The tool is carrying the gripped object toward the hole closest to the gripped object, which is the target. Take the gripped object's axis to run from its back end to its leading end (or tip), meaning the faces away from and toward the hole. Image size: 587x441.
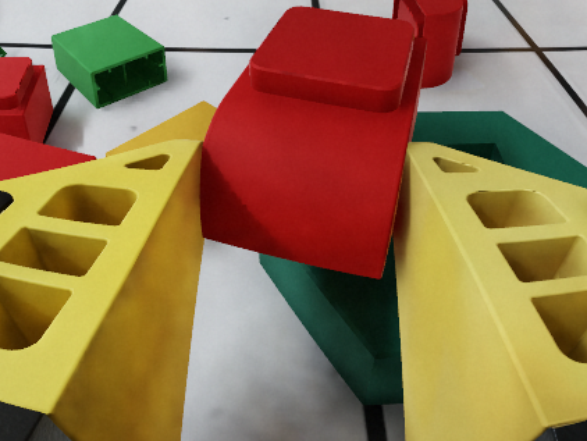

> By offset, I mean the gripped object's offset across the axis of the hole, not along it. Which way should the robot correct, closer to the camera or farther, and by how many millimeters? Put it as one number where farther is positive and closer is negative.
+20.1 mm

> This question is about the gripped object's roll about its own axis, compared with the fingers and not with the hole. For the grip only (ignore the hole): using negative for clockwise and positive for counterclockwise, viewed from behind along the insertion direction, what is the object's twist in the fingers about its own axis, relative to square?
-15°

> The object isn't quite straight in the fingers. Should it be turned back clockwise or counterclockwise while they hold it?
It should be turned back counterclockwise, 15 degrees.

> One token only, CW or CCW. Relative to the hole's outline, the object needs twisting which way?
CCW

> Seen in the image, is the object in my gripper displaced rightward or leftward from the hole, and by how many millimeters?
Leftward, 30.3 mm
